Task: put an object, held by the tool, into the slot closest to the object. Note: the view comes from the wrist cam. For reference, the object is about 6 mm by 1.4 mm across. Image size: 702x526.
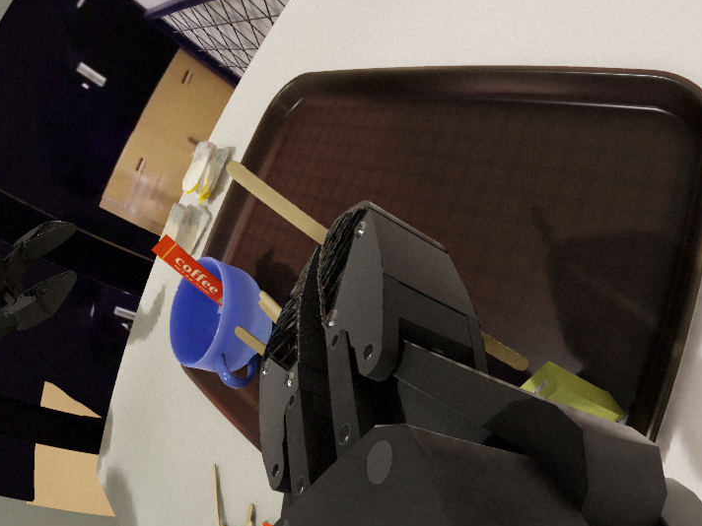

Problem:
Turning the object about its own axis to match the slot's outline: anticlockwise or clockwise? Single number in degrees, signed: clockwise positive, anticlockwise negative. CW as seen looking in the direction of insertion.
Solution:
20

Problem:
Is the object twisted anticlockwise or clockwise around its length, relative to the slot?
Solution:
Anticlockwise

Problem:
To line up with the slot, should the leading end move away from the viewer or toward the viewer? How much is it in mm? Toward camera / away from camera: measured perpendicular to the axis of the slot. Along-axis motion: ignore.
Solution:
Away, 0.6 mm
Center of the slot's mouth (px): [540, 387]
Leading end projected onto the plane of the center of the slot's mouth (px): [546, 377]
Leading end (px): [526, 366]
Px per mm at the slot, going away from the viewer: 1.5

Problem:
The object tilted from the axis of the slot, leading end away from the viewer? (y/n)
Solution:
No

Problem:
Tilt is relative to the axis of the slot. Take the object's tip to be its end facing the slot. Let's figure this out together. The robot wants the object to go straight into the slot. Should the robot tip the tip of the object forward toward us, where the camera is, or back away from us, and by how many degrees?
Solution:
Back away from us, 10 degrees.

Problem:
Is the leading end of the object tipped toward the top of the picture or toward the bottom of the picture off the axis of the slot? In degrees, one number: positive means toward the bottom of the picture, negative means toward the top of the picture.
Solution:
2

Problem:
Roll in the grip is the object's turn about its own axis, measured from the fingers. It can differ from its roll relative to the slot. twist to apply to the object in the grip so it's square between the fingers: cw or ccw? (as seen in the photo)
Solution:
cw

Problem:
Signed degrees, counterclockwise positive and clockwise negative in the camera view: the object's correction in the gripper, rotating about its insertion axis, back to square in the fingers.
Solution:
-16°
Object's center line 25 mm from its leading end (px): [478, 338]
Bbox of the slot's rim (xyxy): [533, 381, 546, 394]
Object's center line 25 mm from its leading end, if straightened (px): [481, 342]
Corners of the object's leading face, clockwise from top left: [529, 361], [530, 362], [524, 372], [522, 371]
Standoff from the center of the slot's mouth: 12.4 mm

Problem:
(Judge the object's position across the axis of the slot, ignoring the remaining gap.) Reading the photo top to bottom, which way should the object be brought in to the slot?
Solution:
Toward the bottom

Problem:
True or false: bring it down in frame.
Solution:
True
